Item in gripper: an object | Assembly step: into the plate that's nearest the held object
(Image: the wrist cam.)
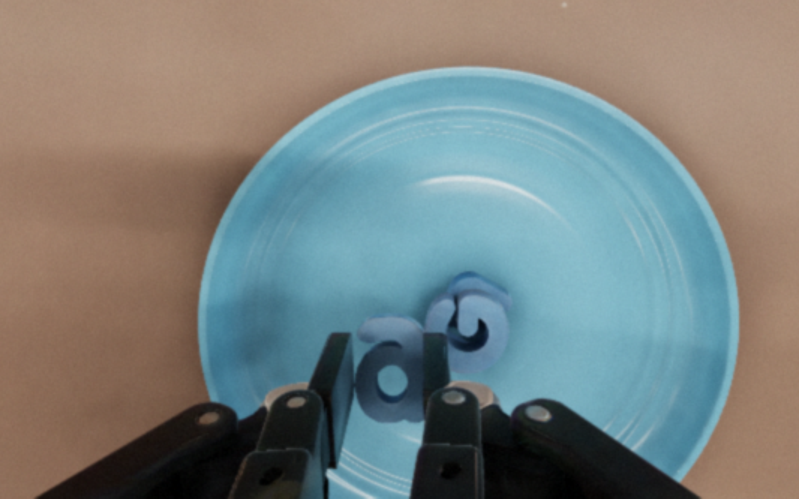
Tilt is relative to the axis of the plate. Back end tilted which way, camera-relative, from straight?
Toward the camera.

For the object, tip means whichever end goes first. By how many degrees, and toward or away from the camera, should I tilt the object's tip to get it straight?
14 degrees, toward the camera.

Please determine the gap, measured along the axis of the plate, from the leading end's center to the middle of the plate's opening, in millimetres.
18.7 mm

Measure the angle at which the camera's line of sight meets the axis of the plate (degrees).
25°

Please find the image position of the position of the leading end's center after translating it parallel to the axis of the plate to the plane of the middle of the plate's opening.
[396, 339]

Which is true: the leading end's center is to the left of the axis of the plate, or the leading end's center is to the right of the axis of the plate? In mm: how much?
Left, 24.6 mm

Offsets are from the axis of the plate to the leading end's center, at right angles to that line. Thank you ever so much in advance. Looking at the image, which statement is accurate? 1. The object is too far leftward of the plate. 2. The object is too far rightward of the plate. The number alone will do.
1

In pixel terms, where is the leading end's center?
[393, 363]

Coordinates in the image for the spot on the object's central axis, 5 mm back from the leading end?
[392, 367]

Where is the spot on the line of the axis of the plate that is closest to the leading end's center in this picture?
[467, 365]

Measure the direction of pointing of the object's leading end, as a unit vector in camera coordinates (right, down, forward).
[0.03, 0.10, 0.99]

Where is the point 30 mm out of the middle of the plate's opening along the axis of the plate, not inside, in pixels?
[470, 382]

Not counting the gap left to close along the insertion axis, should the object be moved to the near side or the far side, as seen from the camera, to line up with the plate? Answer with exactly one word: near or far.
far

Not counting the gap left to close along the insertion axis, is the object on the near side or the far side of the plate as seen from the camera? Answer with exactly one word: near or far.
near
